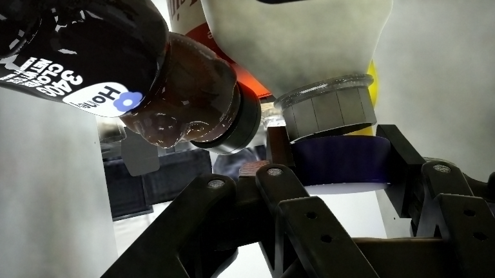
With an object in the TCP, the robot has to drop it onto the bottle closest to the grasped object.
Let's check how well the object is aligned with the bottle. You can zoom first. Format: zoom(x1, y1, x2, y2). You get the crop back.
zoom(240, 90, 400, 250)
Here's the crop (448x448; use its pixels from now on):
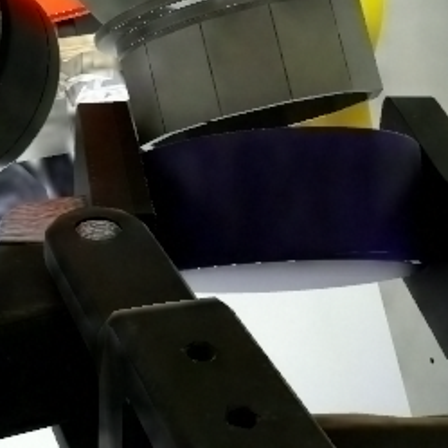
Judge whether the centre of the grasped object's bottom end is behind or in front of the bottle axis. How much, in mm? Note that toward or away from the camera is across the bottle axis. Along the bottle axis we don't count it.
Can't tell exactly from this view: somewhere between 10.0 mm in front and 1.0 mm behind. I'd look again from closer, or from another side.
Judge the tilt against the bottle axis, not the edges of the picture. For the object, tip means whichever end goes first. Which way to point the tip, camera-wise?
Toward the camera.
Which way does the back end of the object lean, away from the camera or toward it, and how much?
Toward the camera, 8 degrees.
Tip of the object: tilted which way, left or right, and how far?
9° to the right
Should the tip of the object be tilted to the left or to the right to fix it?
The tip should be tilted to the left.
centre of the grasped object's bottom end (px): (266, 158)
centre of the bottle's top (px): (259, 122)
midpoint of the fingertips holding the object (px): (248, 155)
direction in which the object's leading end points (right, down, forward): [-0.02, -0.97, 0.24]
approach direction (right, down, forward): [-0.21, -0.97, 0.13]
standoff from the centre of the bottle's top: 5.4 mm
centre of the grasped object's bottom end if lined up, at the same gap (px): (268, 159)
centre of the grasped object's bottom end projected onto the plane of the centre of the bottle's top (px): (257, 120)
